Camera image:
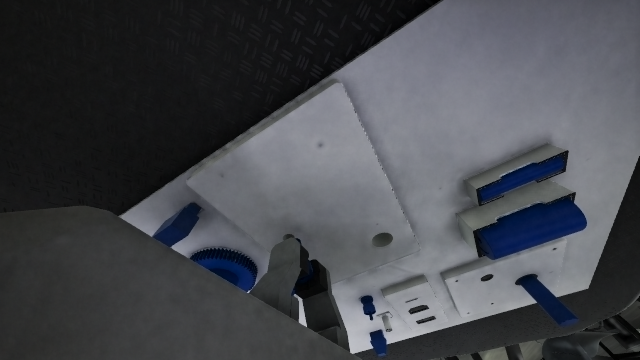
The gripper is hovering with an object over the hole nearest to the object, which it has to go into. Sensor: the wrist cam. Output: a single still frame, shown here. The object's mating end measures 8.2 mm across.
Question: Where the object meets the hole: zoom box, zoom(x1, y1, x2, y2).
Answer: zoom(250, 190, 350, 290)
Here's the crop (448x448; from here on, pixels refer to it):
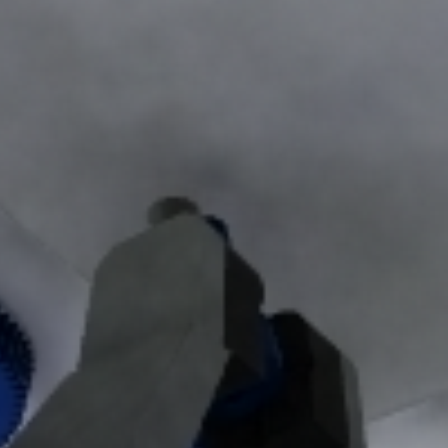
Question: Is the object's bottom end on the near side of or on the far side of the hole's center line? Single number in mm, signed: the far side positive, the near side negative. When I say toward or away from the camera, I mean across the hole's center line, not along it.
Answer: -3.4
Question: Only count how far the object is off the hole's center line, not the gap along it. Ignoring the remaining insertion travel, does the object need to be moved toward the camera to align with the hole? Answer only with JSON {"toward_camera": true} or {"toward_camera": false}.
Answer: {"toward_camera": false}
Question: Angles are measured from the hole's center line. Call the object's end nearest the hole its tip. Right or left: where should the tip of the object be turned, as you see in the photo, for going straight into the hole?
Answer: right
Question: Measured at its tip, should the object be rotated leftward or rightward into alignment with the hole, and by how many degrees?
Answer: Rightward, 12°
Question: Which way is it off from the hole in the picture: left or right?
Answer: Right
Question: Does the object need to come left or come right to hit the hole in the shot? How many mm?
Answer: Left, 4.8 mm
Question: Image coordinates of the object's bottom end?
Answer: (202, 236)
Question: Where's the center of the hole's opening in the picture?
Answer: (174, 216)
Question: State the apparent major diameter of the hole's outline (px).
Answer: 54 px
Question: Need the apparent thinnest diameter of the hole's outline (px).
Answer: 36 px
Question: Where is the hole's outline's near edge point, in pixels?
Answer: (175, 197)
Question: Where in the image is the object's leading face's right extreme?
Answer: (227, 233)
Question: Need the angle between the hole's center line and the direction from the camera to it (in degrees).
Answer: 49 deg
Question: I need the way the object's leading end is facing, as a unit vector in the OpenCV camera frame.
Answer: [-0.27, -0.42, 0.86]
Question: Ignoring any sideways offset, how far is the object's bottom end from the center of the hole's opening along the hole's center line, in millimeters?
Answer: 6.6 mm
